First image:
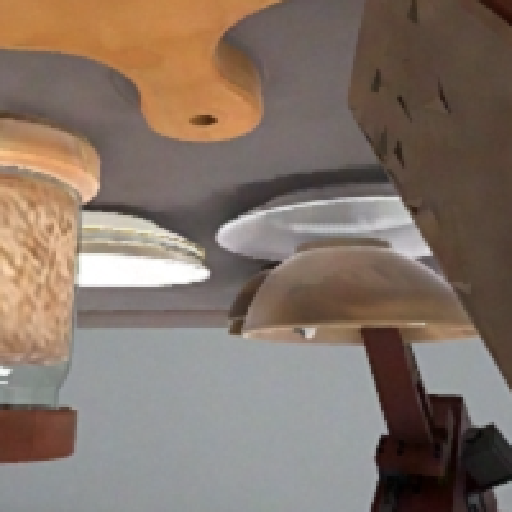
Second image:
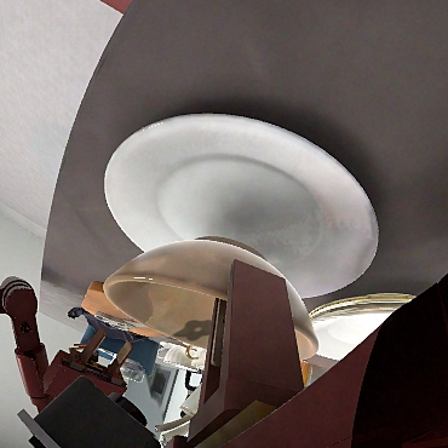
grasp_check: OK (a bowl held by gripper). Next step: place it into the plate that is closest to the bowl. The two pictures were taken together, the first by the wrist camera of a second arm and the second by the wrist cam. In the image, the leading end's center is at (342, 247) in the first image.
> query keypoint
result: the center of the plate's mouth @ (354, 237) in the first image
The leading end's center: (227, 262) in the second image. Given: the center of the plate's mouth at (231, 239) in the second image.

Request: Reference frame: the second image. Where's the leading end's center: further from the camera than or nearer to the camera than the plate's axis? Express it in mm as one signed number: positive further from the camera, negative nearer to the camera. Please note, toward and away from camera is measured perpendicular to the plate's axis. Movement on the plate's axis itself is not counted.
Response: 14.9
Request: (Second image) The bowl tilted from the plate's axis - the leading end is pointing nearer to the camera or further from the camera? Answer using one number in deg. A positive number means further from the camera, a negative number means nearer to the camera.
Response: 0.1
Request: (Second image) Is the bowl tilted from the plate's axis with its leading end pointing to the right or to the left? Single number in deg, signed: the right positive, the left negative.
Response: 0.1
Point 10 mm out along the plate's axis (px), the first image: (357, 253)
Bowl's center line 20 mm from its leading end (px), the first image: (348, 282)
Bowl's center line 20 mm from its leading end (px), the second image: (219, 289)
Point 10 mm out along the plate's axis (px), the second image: (227, 252)
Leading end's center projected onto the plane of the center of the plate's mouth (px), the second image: (230, 251)
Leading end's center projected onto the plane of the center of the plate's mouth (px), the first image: (339, 233)
